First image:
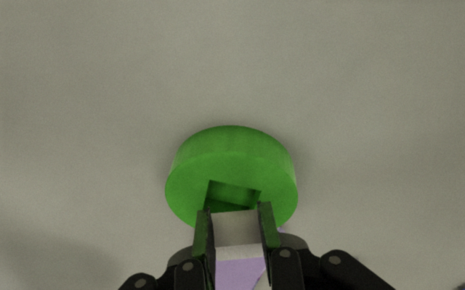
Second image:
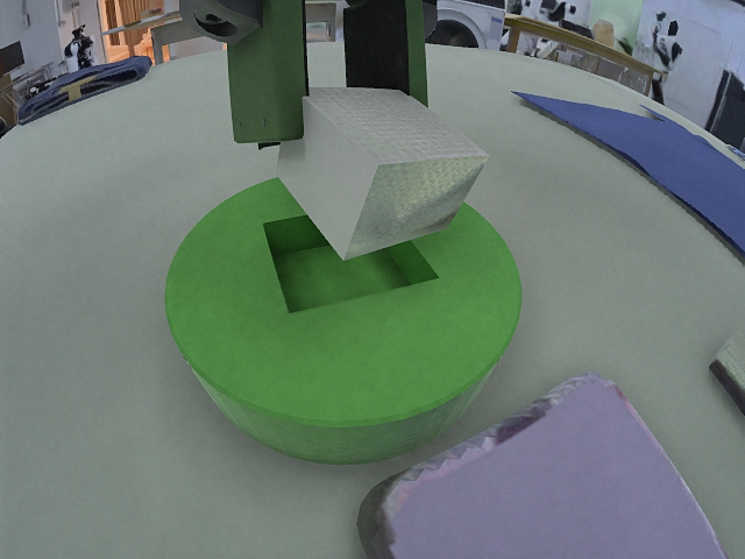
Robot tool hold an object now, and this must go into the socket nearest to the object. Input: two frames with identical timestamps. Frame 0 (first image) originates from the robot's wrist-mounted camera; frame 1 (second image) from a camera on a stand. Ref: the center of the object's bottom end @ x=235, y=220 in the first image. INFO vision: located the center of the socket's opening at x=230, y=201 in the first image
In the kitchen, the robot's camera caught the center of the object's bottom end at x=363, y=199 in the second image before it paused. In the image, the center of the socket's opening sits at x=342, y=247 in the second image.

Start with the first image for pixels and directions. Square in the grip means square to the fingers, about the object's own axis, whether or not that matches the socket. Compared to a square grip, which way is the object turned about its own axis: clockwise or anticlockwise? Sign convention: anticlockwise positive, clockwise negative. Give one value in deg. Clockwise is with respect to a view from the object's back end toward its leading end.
-3
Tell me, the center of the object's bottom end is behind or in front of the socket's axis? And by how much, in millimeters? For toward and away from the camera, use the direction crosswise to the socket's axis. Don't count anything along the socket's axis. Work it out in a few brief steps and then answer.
The first image: leading end at x=235, y=220, socket at x=230, y=201
The second image: leading end at x=363, y=199, socket at x=342, y=247
Let g be the gap along the axis, d the offset away from the first image's camera, and s the offset to the right in the first image
s ≈ 4.2 mm
In the first image it looks 11.4 mm out along the axis: 0.78 g + 0.62 d - 0.01 s = 11.4
In the second image it looks 10.6 mm out along the axis: 0.77 g - 0.56 d + 0.3 s = 10.6
Solving: g = 13.3 mm, d = 1.7 mm
Final answer: Behind, 1.7 mm
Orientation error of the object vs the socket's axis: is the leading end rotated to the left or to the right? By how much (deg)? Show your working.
Leading end at x=235, y=220
20 mm back along its center line: x=238, y=252
If it were straight, that would be at x=233, y=249
The difference has a component of 5.4 px to the right
At about 1.7 px/mm, that's 5.4 / 1.7 = 3.2 mm
Its back end leans asin(3.2 / 20) = 9° that way, so its leading end points to the left
Final answer: Left, 9°
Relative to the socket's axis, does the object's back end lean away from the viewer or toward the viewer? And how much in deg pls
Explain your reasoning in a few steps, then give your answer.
If it were straight, the object would be seen about 55° from end-on
It's seen about 68° from end-on
Its back end leans 68 - 55 = 13° away from the viewer, so its leading end points toward the viewer
Final answer: Away, 13°
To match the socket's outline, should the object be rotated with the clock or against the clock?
with
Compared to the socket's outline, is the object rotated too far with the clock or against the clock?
against
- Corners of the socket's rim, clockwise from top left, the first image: x=209, y=179, x=263, y=191, x=248, y=220, x=200, y=210
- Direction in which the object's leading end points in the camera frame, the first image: [-0.09, -0.79, 0.60]
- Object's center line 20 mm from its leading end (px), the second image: x=393, y=121
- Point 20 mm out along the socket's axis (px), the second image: x=342, y=173
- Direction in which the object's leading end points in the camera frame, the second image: [-0.30, 0.61, 0.74]
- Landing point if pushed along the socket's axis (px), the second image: x=361, y=246
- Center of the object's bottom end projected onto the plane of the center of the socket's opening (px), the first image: x=236, y=203
